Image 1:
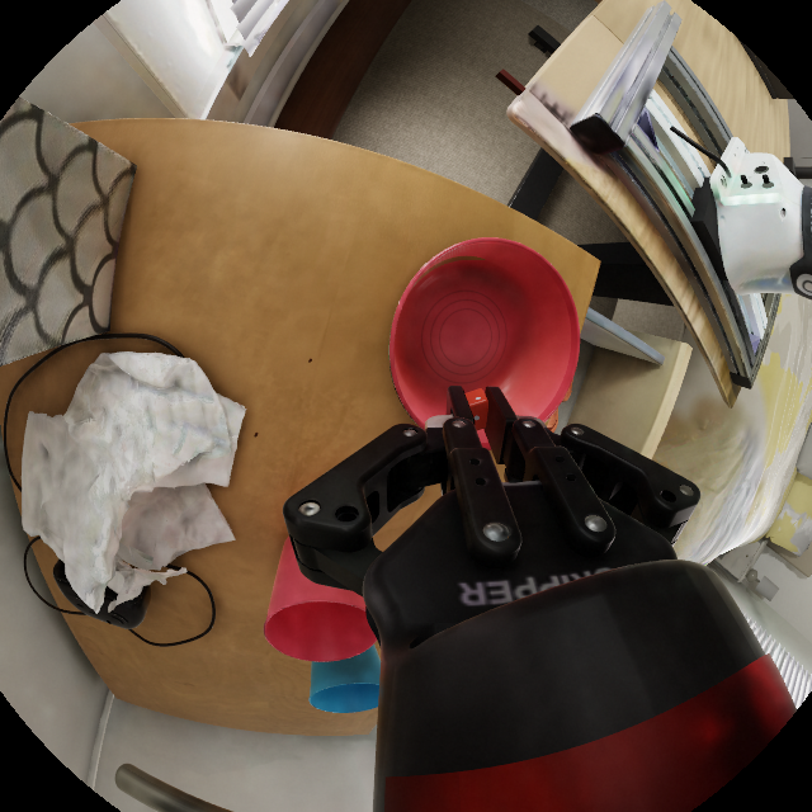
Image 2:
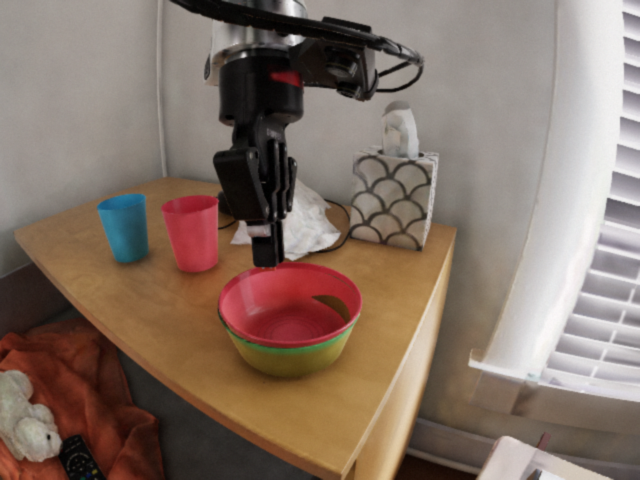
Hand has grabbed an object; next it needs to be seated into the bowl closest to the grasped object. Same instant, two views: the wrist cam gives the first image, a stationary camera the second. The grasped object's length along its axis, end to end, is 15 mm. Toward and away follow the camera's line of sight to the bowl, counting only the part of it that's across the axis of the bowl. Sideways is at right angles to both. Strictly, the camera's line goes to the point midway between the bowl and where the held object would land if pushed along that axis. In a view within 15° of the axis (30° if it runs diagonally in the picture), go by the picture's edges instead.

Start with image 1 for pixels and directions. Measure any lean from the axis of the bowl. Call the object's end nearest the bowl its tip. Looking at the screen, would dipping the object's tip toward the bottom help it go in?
Yes
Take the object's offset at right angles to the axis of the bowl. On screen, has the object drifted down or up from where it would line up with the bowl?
Down
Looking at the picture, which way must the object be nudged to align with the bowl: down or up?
Up
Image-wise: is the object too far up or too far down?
Too far down
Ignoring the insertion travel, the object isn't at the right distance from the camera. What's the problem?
It's too close to the camera.
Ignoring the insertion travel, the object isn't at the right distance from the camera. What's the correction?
Move it farther from the camera.
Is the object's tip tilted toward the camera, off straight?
No.
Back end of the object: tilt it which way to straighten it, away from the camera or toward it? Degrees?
Away from the camera, 9.7°
